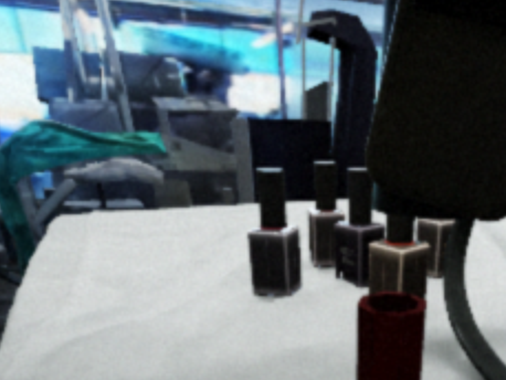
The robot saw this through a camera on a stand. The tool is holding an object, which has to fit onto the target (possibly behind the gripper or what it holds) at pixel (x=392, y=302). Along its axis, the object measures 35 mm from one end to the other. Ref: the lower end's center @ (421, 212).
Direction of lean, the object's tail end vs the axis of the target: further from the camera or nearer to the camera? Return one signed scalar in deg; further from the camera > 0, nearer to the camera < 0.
3
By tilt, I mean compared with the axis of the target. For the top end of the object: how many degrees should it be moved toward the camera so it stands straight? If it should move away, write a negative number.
+3°
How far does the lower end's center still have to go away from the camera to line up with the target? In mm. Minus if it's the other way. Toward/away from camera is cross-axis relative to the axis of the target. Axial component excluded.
-3.9
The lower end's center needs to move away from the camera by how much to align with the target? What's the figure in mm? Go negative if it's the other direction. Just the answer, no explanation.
-3.9
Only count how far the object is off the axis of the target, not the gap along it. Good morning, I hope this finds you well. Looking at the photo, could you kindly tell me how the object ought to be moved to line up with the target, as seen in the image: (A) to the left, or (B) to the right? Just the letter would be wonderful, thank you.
A
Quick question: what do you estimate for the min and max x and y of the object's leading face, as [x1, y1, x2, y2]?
[372, 206, 470, 220]
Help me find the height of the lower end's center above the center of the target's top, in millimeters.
15.3
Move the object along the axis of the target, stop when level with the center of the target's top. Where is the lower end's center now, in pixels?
(415, 296)
